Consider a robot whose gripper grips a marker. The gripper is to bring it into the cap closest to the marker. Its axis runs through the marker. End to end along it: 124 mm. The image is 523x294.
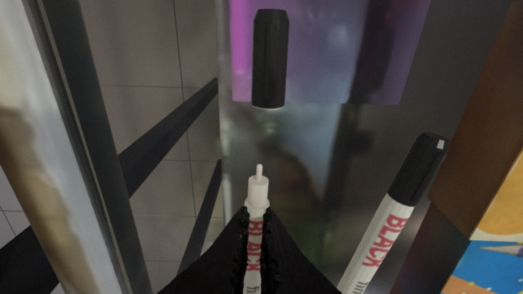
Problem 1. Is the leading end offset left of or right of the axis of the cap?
Left
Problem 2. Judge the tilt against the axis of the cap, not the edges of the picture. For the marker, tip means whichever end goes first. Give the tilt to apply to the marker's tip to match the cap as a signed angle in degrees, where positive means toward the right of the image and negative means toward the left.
-1.8°
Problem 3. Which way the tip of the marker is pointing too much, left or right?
It points too much to the right.
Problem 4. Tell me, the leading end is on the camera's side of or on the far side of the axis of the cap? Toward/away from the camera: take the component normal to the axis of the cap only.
Far side
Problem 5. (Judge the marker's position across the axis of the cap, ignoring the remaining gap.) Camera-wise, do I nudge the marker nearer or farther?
nearer
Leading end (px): [259, 164]
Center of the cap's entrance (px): [267, 105]
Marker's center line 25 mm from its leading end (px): [255, 220]
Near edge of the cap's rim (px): [267, 109]
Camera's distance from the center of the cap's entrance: 7.4 cm
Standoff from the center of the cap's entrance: 22 mm
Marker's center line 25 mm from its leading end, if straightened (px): [258, 218]
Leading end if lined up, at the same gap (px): [265, 166]
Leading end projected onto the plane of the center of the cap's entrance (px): [261, 103]
